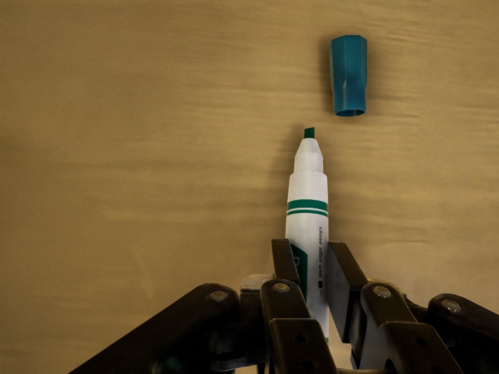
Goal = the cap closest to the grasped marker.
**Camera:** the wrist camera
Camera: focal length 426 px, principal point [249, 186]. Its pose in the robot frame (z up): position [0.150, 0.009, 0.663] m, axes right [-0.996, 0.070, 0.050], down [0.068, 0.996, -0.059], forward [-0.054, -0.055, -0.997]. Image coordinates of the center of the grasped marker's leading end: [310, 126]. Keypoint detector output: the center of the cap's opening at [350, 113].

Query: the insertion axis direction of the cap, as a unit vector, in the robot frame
[-0.05, -1.00, -0.01]

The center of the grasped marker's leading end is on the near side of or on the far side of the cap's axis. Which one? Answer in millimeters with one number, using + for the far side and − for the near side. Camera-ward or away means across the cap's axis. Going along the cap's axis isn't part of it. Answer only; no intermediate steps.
-5

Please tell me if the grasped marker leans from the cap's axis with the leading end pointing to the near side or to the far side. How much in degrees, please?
15 degrees to the far side

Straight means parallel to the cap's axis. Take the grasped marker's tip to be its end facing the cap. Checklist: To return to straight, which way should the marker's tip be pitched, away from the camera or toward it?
The tip should be pitched 15° toward the camera.

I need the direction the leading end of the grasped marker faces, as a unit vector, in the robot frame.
[-0.15, -0.96, -0.25]
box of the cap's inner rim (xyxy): [335, 109, 365, 116]
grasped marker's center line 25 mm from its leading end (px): [309, 178]
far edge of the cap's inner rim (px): [349, 116]
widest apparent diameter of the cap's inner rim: 30 px
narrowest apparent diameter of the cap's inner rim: 7 px
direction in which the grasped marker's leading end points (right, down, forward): [0.07, -0.95, 0.31]
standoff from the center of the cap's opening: 6 mm
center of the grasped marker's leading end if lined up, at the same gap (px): [350, 125]
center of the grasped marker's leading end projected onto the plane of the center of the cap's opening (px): [310, 113]
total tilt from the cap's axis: 15 degrees
